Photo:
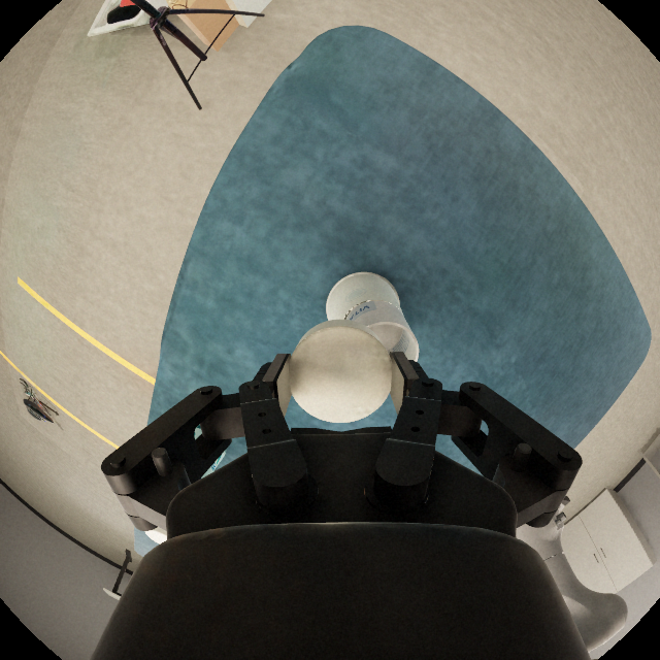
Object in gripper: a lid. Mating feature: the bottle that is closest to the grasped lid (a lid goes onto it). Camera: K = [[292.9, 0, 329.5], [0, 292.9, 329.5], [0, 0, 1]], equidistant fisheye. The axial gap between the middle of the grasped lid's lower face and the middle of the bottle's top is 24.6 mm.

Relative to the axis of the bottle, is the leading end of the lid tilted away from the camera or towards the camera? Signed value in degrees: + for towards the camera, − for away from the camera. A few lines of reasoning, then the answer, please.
Leading end at (340, 364)
10 mm back along its center line: (340, 371)
If it were straight, that would be at (340, 374)
The difference has a component of 2.4 px towards the camera
At about 1.58 px/mm, that's 2.4 / 1.58 = 1.5 mm
Its back end leans asin(1.5 / 10) = 9° that way, so its leading end points away from the camera
Final answer: -9
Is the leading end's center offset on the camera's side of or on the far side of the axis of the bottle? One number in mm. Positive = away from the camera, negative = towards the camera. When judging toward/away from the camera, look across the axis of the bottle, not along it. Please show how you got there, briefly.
Leading end at (340, 364), bottle at (383, 355)
Gap along the axis ≈ 24.6 mm
Pushed straight on, it lands at (339, 344)
Its miss has a component of 19.1 px towards the camera
Scale that way ≈ 1.35 px/mm
Offset = 19.1 / 1.35 = 14.1 mm
Final answer: -14.1
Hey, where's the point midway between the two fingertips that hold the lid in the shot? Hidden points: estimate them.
(340, 372)
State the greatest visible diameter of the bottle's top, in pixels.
73 px
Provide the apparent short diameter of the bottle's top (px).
63 px
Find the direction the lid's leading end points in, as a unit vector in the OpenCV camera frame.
[0.03, -0.27, 0.96]
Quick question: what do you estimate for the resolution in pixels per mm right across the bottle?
1.5
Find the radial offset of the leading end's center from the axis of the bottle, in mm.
30.4 mm
